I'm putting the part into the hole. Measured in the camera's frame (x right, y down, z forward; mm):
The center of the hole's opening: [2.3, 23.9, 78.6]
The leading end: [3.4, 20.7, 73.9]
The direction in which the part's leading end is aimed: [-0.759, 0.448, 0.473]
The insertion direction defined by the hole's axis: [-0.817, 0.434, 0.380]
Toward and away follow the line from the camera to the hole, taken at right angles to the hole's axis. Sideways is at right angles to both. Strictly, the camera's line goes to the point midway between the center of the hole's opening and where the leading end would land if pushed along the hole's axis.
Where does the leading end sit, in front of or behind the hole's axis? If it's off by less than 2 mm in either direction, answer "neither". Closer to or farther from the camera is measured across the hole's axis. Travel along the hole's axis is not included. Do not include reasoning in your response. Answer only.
In front
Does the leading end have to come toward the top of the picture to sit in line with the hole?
No
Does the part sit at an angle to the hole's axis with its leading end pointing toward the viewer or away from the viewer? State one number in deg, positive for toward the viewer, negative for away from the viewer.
-6
